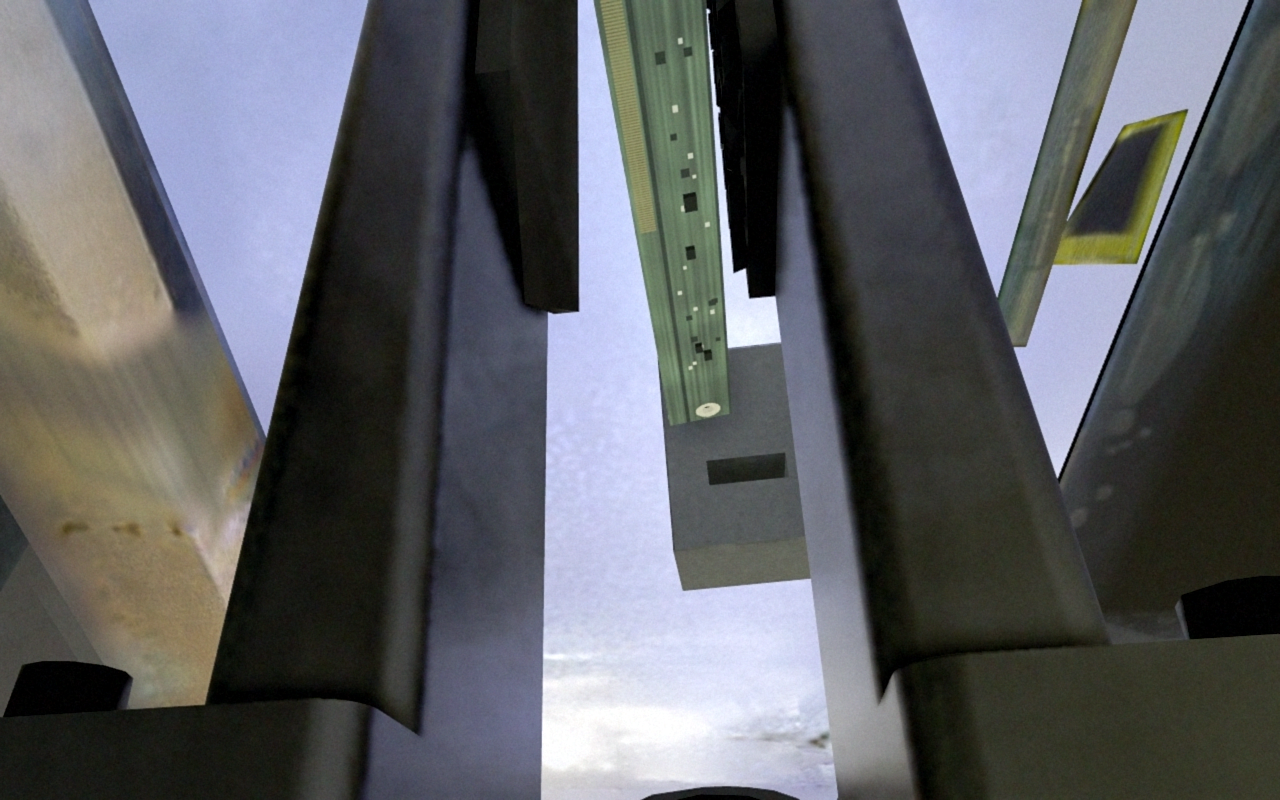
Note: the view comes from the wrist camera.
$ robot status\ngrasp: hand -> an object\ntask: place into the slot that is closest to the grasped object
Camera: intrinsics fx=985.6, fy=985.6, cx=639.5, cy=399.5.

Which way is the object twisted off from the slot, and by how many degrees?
Counterclockwise, 6°
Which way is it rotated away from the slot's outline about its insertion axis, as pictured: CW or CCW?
CCW
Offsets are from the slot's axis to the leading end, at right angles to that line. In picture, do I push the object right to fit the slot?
Yes
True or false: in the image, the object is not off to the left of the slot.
False
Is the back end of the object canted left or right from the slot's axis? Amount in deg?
0°
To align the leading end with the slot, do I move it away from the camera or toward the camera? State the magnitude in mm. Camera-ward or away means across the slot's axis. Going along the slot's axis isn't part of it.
toward, 0.4 mm
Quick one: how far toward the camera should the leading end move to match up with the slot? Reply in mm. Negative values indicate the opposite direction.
+0.4
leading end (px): (700, 417)
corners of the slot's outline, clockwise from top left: (705, 460), (785, 452), (789, 477), (708, 485)
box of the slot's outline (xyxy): [705, 452, 789, 485]
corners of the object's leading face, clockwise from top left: (669, 421), (730, 408), (732, 413), (670, 426)
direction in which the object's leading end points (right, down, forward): [0.11, 0.49, 0.86]
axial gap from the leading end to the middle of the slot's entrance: 23.6 mm
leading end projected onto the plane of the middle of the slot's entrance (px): (707, 470)
